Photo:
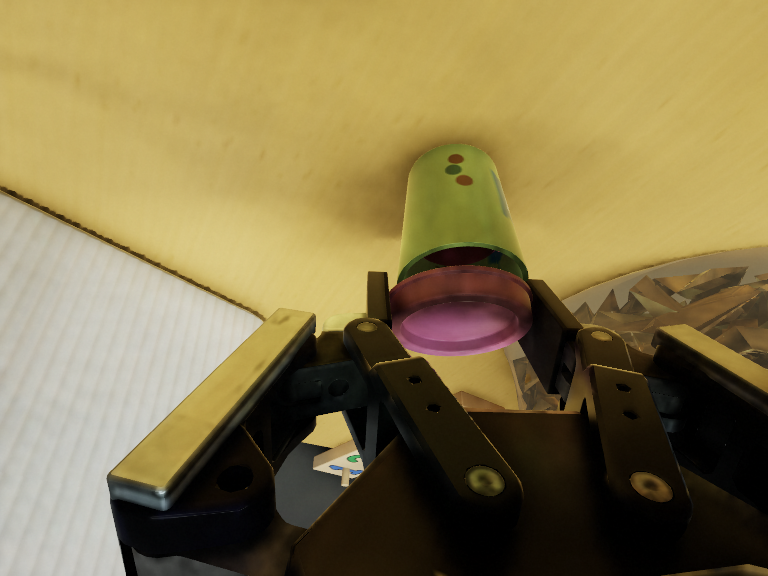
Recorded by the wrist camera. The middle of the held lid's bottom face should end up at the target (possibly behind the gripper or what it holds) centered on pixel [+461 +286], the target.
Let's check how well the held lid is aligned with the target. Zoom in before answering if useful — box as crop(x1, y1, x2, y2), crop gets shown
crop(350, 170, 610, 430)
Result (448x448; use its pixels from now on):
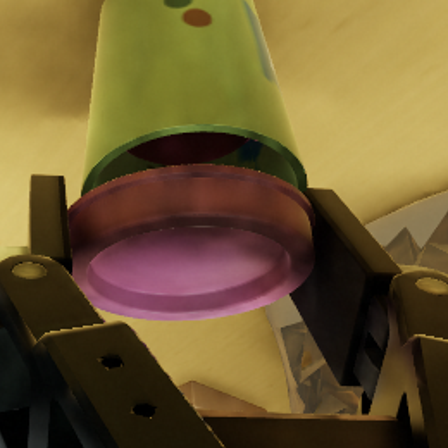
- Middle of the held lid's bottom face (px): [183, 231]
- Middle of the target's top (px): [192, 200]
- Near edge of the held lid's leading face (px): [177, 164]
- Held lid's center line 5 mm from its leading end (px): [185, 254]
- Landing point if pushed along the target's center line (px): [181, 200]
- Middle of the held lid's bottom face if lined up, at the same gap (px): [195, 231]
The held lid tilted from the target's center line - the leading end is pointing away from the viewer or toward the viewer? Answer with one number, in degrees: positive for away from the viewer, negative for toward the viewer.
-7
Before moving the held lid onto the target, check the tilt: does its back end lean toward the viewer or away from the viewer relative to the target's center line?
Away
